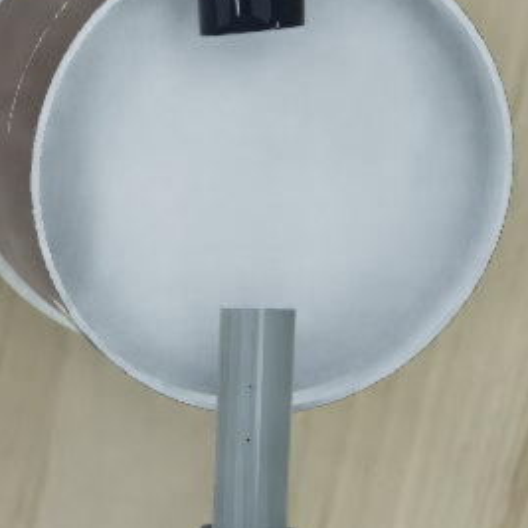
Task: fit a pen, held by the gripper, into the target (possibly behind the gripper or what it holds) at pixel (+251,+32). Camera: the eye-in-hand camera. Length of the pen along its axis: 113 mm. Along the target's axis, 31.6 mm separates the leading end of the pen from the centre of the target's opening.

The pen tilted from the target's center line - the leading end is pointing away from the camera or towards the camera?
away
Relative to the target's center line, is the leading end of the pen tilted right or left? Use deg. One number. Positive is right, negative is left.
5
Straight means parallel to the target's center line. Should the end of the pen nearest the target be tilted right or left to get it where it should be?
left
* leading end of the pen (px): [257, 308]
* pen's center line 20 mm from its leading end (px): [251, 475]
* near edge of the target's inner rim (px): [252, 32]
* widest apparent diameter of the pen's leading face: 76 px
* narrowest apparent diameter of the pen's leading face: 0 px
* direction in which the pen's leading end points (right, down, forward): [0.02, -1.00, -0.09]
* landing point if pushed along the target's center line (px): [242, 33]
